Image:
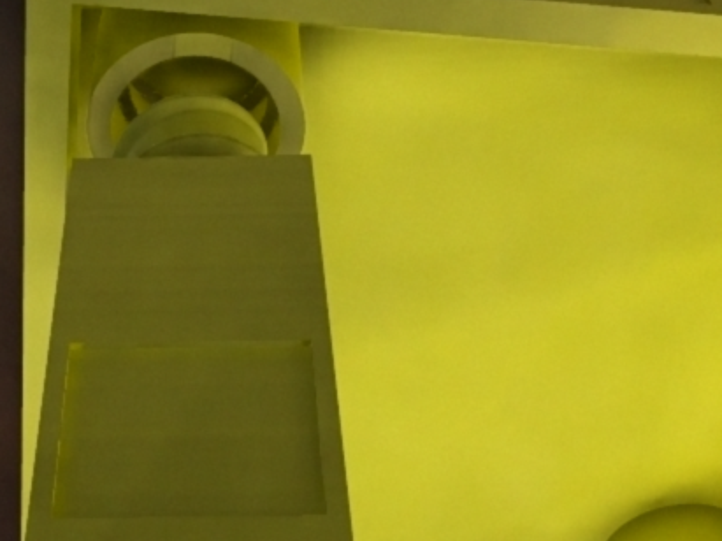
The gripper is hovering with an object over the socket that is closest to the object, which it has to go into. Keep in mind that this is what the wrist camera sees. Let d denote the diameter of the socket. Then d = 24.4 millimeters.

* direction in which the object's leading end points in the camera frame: [0.01, -0.65, 0.76]
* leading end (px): (195, 151)
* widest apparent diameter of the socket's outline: 170 px
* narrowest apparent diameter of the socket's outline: 144 px
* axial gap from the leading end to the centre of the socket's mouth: 4.7 mm
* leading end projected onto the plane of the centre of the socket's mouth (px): (196, 133)
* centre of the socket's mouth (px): (195, 130)
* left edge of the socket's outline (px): (110, 128)
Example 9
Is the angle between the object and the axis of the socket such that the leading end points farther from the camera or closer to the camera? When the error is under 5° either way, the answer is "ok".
ok
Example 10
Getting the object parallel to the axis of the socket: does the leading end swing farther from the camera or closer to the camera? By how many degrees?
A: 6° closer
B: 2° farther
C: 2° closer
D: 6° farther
C
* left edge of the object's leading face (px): (123, 150)
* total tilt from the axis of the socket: 2°
